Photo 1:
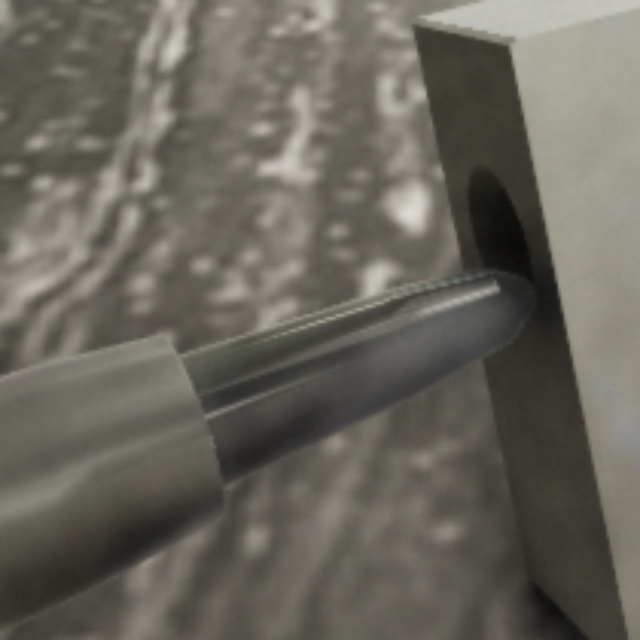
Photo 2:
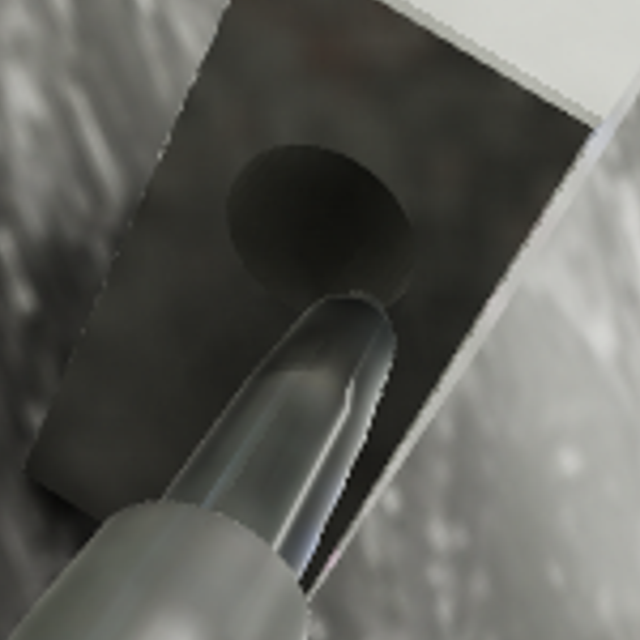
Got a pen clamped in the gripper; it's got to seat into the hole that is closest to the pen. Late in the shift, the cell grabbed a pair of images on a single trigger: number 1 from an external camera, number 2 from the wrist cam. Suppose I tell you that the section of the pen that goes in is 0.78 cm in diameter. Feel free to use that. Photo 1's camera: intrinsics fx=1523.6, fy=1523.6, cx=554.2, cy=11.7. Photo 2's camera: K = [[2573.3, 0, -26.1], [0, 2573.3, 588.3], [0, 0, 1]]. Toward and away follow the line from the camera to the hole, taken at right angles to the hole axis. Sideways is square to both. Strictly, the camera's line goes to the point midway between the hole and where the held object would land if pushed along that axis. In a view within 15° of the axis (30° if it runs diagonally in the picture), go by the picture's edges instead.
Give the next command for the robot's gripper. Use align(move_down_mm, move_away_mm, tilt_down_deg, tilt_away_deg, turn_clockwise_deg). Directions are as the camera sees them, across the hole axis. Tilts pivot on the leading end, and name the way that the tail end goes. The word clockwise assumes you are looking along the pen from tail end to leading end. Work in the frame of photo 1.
align(-3.7, 3.1, -3, 3, 0)
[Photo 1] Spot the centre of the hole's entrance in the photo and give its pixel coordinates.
(499, 242)
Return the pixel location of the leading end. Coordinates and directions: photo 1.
(529, 291)
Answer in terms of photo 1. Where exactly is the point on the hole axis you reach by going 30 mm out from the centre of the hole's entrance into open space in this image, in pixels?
(48, 386)
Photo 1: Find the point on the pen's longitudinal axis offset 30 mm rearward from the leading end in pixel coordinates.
(73, 472)
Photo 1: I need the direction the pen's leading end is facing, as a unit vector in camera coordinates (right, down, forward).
[0.86, -0.26, 0.43]
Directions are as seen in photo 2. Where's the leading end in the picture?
(366, 306)
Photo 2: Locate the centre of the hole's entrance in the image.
(319, 234)
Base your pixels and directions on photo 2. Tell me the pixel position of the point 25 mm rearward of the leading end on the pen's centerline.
(184, 616)
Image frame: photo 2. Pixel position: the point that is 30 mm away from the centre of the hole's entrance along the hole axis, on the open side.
(52, 575)
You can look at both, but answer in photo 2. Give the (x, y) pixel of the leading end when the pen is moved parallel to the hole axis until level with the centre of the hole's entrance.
(366, 306)
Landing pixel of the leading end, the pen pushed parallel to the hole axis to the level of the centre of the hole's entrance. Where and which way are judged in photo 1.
(530, 291)
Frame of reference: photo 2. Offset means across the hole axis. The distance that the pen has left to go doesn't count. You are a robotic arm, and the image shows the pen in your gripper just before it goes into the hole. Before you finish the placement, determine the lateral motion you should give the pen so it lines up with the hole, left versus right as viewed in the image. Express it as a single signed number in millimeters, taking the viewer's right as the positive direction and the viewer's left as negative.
-4.3 mm
